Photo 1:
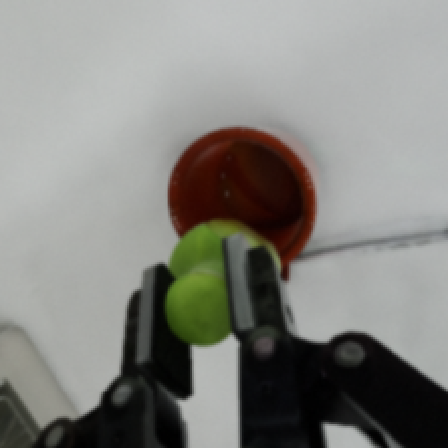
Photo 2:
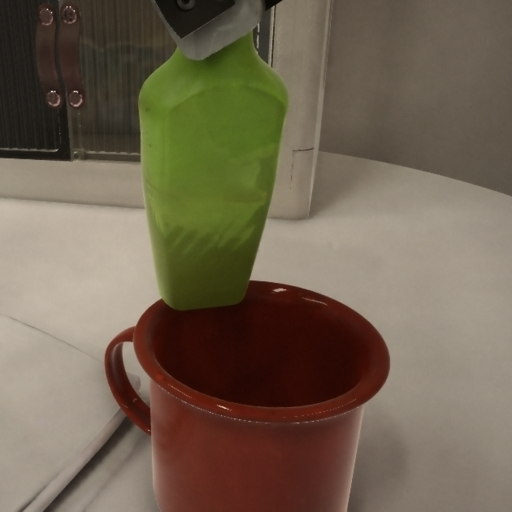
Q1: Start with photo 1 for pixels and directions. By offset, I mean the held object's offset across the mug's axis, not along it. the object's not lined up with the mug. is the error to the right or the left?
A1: to the right
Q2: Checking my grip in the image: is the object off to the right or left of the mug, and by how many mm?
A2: Right, 9.3 mm
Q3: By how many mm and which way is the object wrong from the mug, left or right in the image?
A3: 9.3 mm right
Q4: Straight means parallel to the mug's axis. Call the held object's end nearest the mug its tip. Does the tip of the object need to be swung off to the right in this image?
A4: Yes.
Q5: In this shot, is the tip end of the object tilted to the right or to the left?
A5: It's tilted to the left.
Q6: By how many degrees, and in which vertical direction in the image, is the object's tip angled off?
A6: 13° down
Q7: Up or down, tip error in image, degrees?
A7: Down 13°
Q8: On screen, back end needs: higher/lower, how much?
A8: Lower, 13°
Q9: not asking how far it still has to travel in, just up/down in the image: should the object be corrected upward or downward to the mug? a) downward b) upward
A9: b
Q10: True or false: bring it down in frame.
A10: False
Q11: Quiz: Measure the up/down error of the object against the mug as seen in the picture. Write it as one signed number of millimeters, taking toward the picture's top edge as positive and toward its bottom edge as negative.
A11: -19.6 mm
